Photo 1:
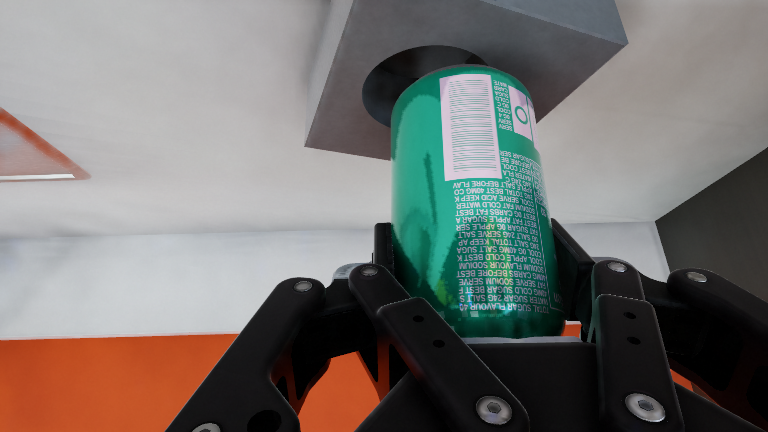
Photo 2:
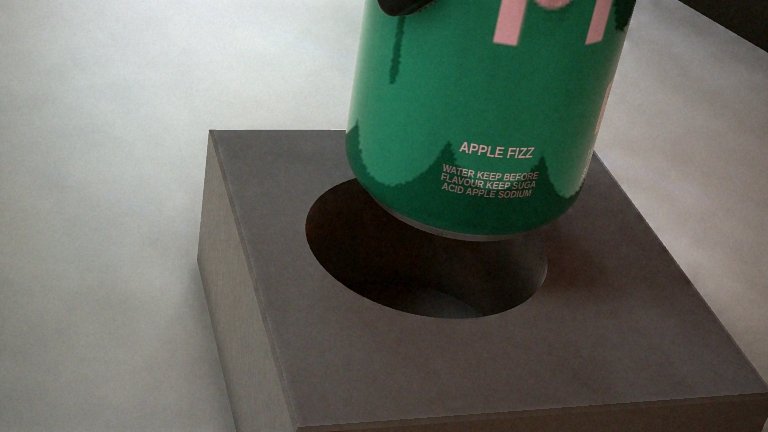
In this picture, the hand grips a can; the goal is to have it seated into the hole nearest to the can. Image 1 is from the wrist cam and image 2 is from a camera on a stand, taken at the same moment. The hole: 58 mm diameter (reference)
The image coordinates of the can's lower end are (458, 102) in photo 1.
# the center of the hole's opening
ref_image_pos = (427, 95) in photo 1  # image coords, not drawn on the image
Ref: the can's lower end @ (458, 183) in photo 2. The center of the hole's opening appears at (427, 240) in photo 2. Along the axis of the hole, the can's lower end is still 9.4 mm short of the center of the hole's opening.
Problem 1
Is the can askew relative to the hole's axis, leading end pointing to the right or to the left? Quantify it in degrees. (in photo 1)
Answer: 2° right
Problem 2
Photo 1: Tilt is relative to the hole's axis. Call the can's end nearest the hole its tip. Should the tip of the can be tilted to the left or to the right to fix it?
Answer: The tip should be tilted to the left.
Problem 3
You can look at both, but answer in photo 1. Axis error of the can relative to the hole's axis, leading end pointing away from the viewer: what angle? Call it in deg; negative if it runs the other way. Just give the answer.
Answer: 0
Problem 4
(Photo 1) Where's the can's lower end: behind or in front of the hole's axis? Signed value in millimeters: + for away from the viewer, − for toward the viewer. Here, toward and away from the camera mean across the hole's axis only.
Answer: -3.8
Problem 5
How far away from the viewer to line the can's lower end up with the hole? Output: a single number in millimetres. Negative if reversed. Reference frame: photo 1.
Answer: 3.8
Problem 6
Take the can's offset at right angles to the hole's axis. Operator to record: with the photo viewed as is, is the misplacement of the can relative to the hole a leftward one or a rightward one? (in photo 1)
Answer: Rightward
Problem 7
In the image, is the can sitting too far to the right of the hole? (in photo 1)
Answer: Yes
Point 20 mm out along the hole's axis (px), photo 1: (430, 133)
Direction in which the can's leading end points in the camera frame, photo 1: [0.01, -0.92, 0.38]
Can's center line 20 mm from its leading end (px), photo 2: (473, 112)
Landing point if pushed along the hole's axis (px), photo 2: (451, 215)
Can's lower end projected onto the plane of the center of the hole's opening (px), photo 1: (456, 85)
